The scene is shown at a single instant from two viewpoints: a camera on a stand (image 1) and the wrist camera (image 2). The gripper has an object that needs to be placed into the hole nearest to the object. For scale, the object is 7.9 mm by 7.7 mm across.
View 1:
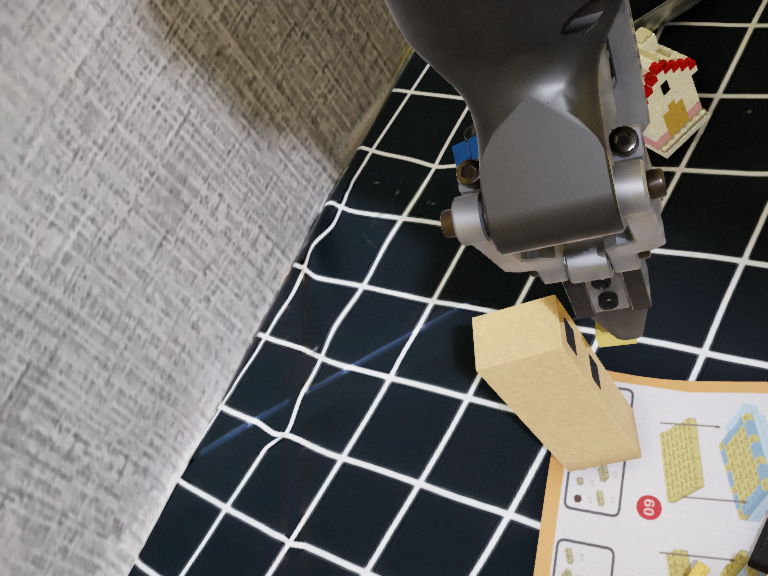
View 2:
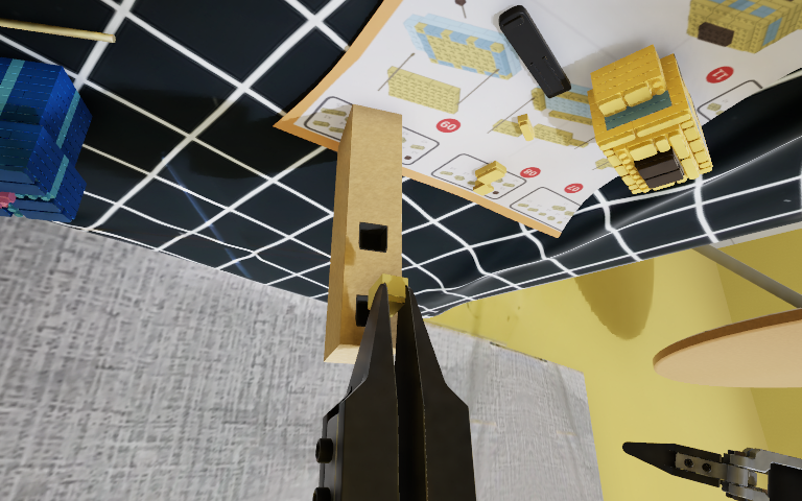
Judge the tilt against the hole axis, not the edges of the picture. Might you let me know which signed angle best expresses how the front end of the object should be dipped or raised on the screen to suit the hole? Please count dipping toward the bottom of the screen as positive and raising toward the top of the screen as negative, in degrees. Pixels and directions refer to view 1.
+8°
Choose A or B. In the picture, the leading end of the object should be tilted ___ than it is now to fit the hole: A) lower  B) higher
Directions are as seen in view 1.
A
